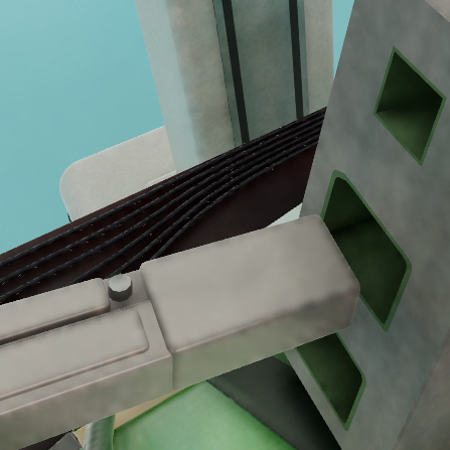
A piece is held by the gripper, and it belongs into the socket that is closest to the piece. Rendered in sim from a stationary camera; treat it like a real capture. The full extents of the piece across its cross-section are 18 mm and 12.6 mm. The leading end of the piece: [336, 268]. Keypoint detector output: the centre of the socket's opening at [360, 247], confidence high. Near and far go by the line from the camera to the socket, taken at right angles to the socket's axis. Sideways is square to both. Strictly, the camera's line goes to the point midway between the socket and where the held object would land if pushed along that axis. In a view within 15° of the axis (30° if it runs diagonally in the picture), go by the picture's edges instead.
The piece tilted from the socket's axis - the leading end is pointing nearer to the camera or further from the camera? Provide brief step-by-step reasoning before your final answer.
If it were straight, the piece would be seen about 61° from end-on
It's seen about 69° from end-on
Its back end leans 69 - 61 = 8° further from the camera, so its leading end points nearer to the camera
Answer: Nearer
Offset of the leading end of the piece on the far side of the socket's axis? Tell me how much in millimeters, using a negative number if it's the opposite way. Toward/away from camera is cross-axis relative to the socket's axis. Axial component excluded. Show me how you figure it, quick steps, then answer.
Leading end at [336, 268], socket at [360, 247]
Gap along the axis ≈ 7.1 mm
Pushed straight in, it lands at [368, 256]
Its miss has a component of 4.1 px nearer to the camera
Scale that way ≈ 2.78 px/mm
Offset = 4.1 / 2.78 = 1.5 mm
Answer: -1.5
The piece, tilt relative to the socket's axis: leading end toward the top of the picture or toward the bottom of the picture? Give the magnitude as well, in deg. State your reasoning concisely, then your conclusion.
Leading end at [336, 268]
50 mm back along its center line: [38, 364]
If it were straight, that would be at [44, 375]
The difference has a component of 12.7 px toward the top of the picture
At about 7.05 px/mm, that's 12.7 / 7.05 = 1.8 mm
Its back end leans asin(1.8 / 50) = 2° that way, so its leading end points toward the bottom of the picture
Answer: 2° down
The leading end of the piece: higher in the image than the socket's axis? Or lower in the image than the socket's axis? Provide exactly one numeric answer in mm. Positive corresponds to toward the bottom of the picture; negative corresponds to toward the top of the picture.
2.1
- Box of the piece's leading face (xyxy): [311, 209, 364, 328]
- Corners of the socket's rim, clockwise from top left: [337, 170], [409, 260], [384, 326], [318, 235]
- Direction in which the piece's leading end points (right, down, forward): [0.87, -0.18, 0.45]
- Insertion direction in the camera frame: [0.81, -0.17, 0.57]
